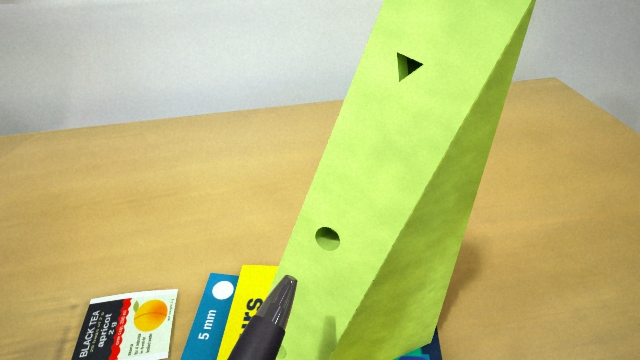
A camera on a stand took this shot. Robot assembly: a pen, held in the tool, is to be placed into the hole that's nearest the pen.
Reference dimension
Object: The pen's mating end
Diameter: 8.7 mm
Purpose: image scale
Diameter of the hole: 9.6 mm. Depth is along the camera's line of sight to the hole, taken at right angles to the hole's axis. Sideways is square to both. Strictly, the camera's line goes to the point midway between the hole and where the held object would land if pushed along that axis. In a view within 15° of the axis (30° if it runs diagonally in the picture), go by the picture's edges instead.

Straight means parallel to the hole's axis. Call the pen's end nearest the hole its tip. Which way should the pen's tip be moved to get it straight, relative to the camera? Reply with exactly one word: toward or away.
away
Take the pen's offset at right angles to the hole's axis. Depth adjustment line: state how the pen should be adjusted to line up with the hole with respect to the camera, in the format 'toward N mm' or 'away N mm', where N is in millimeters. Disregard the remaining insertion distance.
away 5.9 mm
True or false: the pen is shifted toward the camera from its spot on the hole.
True
